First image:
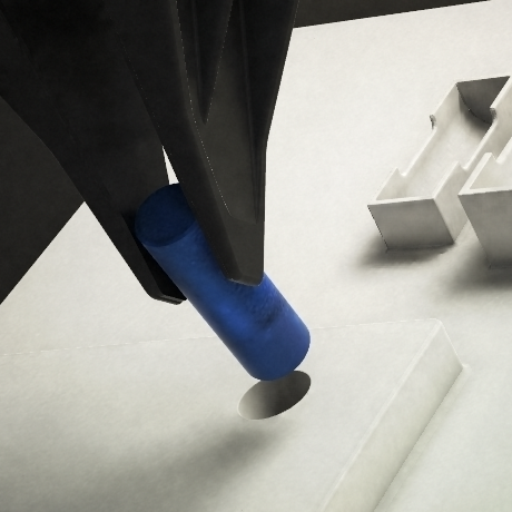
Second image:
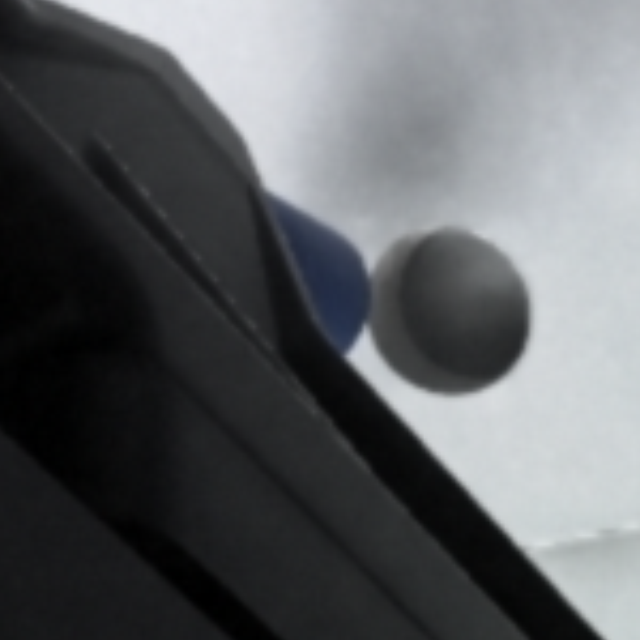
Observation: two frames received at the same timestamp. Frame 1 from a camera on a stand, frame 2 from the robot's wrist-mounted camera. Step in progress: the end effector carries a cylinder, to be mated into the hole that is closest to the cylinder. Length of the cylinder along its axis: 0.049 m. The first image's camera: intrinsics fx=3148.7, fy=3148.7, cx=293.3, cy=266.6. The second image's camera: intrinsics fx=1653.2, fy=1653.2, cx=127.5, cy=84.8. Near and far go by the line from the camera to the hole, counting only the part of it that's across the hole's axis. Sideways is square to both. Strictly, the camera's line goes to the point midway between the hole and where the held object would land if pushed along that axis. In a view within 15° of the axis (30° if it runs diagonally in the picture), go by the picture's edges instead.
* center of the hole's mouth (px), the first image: [274, 394]
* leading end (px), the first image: [277, 350]
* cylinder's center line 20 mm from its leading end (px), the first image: [234, 295]
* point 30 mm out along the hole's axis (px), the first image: [218, 279]
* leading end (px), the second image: [295, 301]
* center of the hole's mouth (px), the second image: [446, 310]
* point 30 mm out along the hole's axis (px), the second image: [366, 348]
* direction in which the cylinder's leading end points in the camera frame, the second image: [0.52, 0.32, 0.79]
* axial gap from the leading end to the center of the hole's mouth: 14.6 mm
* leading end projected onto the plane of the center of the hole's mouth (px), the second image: [338, 287]
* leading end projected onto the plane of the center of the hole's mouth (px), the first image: [304, 406]
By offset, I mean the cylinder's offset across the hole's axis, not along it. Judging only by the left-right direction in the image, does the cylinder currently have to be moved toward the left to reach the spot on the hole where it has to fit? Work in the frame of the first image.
Yes
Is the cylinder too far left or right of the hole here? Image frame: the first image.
right
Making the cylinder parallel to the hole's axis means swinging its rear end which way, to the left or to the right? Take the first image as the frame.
right
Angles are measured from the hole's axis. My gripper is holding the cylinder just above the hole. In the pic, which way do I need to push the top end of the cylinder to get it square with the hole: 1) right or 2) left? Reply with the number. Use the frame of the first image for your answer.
1
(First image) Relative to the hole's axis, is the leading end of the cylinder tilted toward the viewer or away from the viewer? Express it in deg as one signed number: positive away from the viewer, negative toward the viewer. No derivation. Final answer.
+18
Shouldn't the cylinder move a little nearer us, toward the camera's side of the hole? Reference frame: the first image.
No
